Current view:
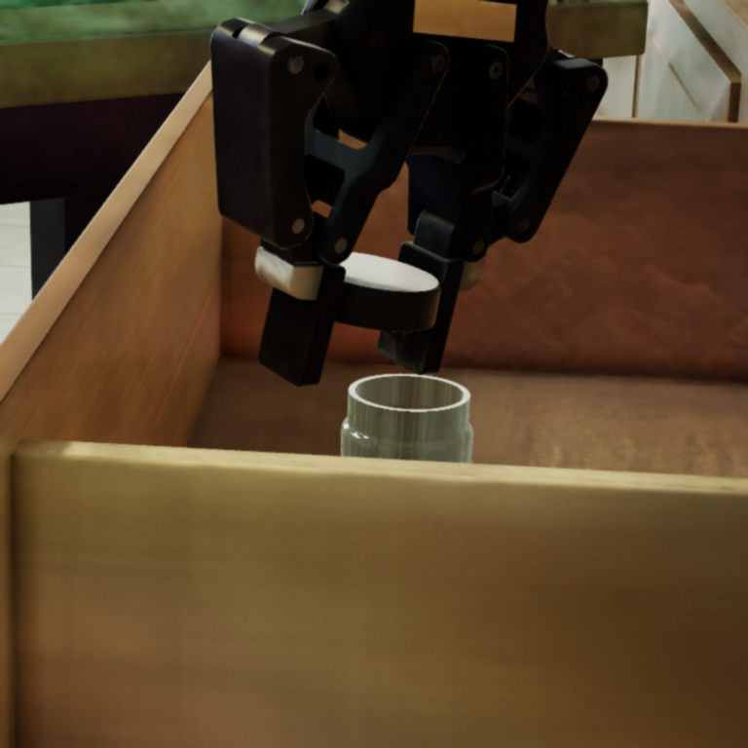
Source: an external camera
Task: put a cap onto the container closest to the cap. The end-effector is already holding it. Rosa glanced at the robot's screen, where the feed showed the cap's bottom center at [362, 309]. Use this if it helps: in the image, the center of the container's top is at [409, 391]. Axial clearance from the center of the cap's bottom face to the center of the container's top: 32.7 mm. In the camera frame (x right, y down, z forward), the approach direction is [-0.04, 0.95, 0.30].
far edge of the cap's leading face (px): [363, 291]
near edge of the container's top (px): [409, 411]
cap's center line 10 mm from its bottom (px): [368, 277]
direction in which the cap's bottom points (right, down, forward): [-0.18, 0.94, 0.27]
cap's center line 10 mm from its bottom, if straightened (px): [363, 277]
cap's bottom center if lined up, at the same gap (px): [413, 291]
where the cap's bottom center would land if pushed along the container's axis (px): [358, 412]
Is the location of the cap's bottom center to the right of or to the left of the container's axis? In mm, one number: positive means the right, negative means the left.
-15
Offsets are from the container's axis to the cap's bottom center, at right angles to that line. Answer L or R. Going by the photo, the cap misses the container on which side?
L
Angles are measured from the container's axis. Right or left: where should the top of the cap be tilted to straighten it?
left
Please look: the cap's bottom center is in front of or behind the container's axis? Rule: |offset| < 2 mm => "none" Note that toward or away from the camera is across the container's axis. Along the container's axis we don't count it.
in front
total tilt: 8.6°
